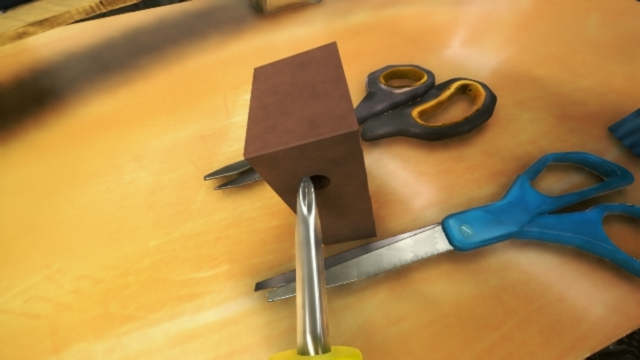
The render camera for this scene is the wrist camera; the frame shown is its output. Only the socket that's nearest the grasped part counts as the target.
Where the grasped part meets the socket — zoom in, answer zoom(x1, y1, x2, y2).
zoom(210, 140, 420, 350)
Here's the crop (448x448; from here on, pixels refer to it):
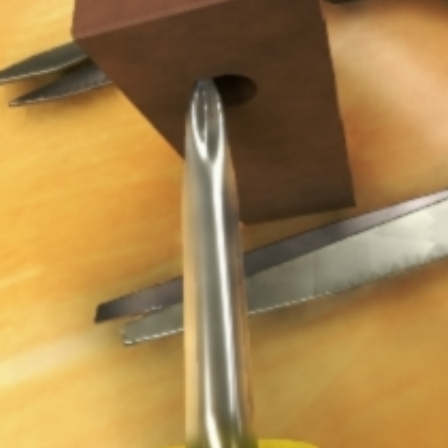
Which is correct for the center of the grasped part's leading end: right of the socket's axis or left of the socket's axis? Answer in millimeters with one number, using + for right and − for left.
-3
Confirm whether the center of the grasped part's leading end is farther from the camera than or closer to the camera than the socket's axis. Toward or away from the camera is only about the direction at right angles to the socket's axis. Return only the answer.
Closer
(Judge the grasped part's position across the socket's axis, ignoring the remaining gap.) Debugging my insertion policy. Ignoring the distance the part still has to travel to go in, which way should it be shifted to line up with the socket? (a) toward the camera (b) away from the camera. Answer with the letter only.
b
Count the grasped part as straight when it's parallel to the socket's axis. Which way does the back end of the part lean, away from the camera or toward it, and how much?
Away from the camera, 3 degrees.
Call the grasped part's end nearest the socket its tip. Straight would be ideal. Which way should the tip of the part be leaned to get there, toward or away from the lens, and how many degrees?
Away from the lens, 3°
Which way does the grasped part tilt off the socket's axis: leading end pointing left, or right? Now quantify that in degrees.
1 deg right
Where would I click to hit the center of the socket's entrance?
[227, 91]
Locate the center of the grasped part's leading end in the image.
[204, 83]
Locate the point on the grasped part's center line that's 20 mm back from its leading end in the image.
[211, 251]
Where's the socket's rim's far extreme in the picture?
[228, 107]
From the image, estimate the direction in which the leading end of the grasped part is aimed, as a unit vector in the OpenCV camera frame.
[-0.07, -0.87, 0.49]
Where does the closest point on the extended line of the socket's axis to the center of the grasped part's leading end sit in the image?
[228, 97]
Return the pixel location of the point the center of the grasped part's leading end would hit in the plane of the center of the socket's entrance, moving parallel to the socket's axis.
[204, 77]
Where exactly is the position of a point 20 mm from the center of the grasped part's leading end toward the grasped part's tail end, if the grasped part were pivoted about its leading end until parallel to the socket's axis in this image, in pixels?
[215, 248]
